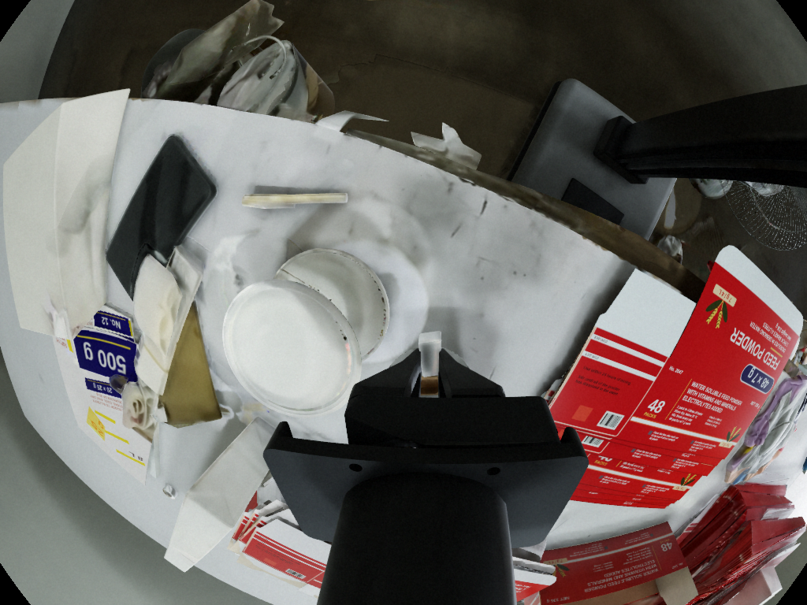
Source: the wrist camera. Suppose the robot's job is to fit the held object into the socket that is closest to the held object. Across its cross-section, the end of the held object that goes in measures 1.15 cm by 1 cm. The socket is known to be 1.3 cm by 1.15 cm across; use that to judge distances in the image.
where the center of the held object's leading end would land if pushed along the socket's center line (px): x=431, y=384
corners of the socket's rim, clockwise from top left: x=418, y=377, x=438, y=377, x=438, y=393, x=417, y=393
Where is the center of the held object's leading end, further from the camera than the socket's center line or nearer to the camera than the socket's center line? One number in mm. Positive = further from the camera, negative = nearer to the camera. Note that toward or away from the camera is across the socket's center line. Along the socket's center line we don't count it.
0.4
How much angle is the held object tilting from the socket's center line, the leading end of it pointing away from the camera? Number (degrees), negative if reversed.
-21
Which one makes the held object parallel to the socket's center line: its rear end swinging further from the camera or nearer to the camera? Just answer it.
nearer
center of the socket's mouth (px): x=428, y=385
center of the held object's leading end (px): x=430, y=372
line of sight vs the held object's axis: 47°
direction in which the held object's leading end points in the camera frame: [0.07, 0.86, 0.51]
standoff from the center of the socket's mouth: 18.5 mm
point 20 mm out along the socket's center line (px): x=426, y=372
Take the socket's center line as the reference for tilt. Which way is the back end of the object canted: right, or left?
It's canted right.
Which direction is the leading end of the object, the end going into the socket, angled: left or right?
left
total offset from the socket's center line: 2.4 mm
